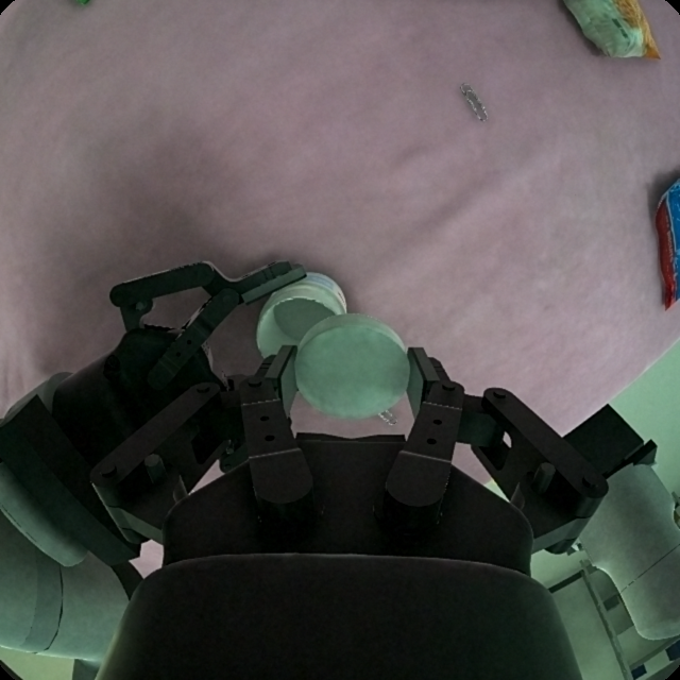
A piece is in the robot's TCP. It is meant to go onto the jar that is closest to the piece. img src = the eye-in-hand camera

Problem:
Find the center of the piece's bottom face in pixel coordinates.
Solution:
(351, 361)

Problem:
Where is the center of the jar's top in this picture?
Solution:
(299, 338)

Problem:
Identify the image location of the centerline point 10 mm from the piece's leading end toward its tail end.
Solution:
(351, 373)

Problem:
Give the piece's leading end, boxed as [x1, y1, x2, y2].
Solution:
[297, 312, 406, 403]

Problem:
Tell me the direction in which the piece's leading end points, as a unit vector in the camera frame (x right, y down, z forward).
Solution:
[0.05, -0.50, 0.86]

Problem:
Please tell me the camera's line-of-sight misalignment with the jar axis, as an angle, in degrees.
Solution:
25°

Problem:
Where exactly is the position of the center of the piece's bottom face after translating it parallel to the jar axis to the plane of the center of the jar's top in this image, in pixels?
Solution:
(351, 354)

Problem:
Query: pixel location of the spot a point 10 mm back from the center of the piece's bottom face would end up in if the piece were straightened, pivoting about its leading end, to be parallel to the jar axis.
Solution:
(352, 372)

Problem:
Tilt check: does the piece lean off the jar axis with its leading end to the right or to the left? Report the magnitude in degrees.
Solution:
right, 3°

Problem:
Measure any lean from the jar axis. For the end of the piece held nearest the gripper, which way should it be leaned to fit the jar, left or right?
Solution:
right

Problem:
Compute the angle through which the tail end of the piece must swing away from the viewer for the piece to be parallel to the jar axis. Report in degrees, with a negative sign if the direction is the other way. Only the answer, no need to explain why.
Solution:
-6

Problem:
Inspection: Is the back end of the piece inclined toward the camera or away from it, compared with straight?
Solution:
The back end is inclined 6° away from the camera.

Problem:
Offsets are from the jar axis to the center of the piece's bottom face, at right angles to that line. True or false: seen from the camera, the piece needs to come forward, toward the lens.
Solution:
True

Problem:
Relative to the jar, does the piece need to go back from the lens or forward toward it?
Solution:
Forward toward the lens, 7 mm.
